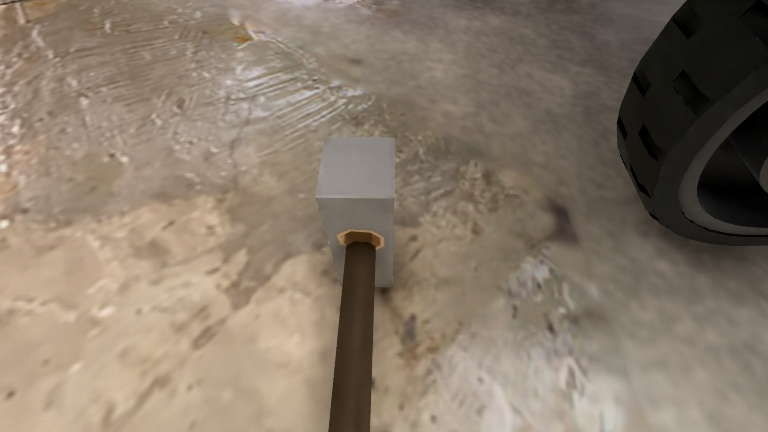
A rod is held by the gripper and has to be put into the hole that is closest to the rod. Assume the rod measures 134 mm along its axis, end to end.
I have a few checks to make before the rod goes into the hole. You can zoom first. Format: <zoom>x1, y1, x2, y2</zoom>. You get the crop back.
<zoom>290, 210, 440, 360</zoom>
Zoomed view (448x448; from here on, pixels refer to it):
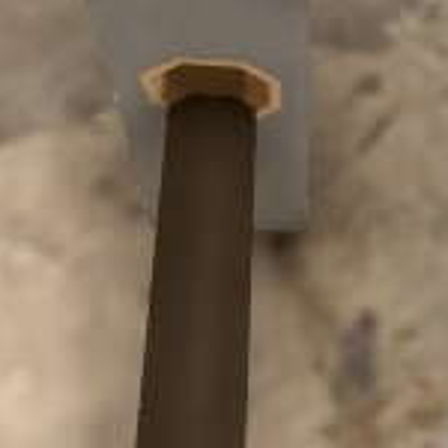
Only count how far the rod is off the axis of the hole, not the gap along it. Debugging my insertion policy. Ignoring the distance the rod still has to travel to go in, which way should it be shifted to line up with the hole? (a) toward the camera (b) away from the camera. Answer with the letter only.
a
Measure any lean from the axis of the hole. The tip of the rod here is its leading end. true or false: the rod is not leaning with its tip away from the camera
false
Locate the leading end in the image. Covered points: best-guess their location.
(212, 115)
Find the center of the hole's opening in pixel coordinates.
(211, 92)
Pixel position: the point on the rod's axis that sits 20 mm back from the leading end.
(203, 260)
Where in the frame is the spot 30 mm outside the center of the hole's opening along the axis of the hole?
(194, 331)
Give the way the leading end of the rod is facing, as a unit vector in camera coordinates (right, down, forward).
[0.02, -0.78, 0.62]
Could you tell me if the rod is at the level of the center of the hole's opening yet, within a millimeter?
Yes
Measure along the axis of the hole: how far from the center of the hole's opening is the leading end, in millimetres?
0 mm
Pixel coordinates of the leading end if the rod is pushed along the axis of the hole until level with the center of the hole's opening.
(213, 112)
